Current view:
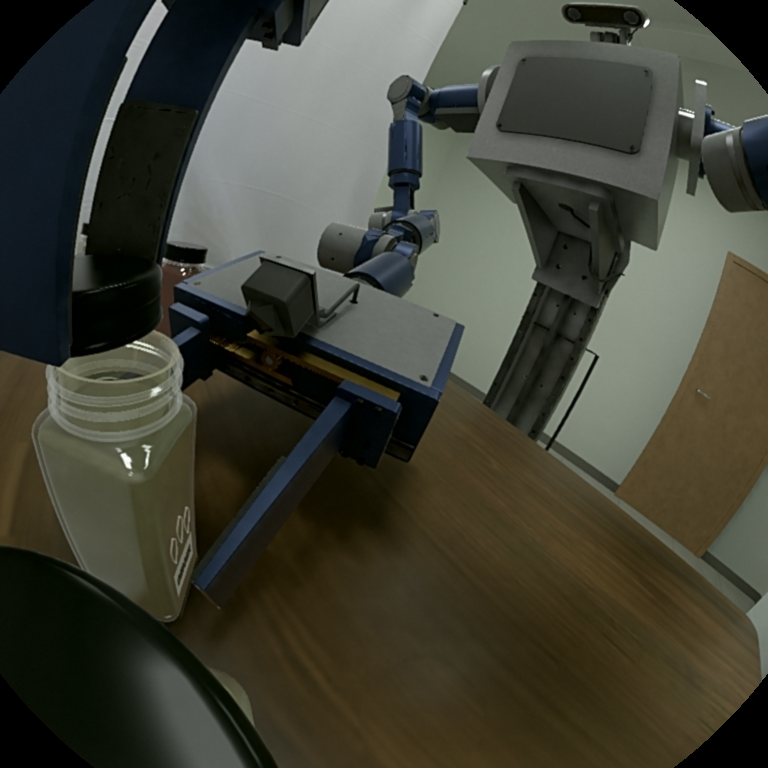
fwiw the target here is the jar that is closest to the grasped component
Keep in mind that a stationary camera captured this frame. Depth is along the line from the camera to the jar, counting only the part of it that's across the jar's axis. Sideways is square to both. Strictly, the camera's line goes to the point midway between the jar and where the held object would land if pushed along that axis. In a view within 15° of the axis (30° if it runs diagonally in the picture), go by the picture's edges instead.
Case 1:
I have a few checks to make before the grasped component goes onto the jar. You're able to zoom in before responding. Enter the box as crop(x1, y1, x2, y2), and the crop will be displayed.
crop(0, 190, 290, 480)
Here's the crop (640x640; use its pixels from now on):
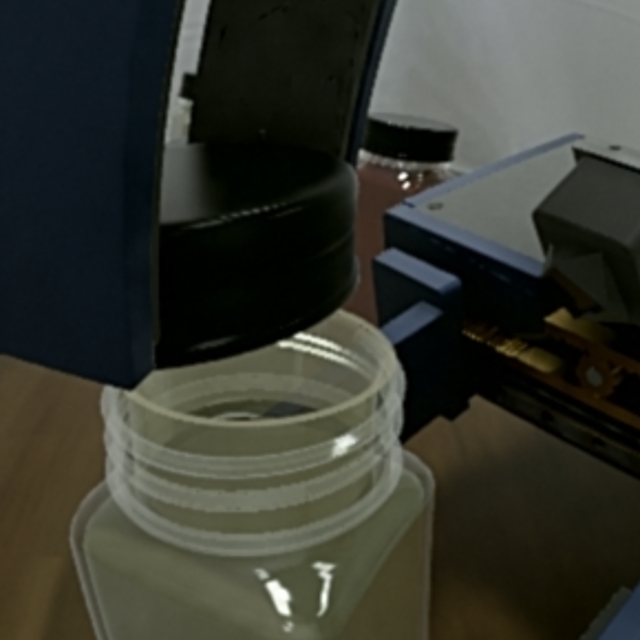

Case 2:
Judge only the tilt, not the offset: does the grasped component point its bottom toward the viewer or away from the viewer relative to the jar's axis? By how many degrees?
Away, 1 deg

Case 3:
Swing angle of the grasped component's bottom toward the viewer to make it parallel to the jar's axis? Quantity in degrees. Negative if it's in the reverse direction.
1

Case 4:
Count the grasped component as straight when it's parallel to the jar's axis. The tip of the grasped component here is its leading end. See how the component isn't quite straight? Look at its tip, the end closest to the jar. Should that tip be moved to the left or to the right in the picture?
Left

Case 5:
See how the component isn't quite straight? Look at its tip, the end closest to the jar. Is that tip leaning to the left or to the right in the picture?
Right

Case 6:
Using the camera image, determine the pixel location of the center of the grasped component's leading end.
(193, 288)

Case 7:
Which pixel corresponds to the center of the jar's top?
(252, 349)

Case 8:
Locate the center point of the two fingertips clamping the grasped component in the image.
(172, 241)

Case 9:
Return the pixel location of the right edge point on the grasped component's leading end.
(357, 271)

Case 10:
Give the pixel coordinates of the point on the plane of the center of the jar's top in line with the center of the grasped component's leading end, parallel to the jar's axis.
(192, 333)
